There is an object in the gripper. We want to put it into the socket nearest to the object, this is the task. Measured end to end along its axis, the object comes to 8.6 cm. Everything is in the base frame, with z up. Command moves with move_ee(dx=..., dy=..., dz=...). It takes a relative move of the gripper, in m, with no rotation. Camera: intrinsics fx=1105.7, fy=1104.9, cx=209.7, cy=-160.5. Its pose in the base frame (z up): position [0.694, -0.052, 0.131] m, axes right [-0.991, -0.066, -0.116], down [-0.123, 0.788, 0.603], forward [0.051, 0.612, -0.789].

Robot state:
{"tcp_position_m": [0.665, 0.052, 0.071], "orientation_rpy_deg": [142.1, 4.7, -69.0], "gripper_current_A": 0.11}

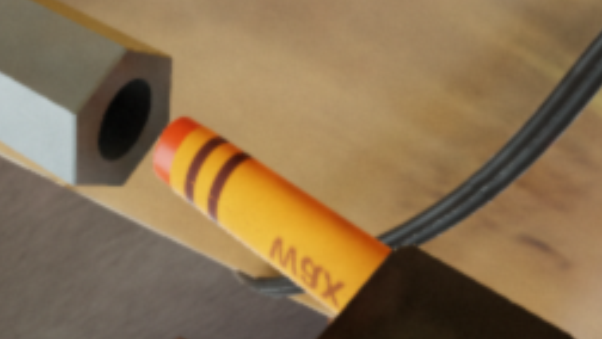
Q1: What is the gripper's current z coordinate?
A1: 0.071 m
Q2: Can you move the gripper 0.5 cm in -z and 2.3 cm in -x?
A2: move_ee(dx=-0.023, dy=0.000, dz=-0.005)
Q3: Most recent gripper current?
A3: 0.11 A
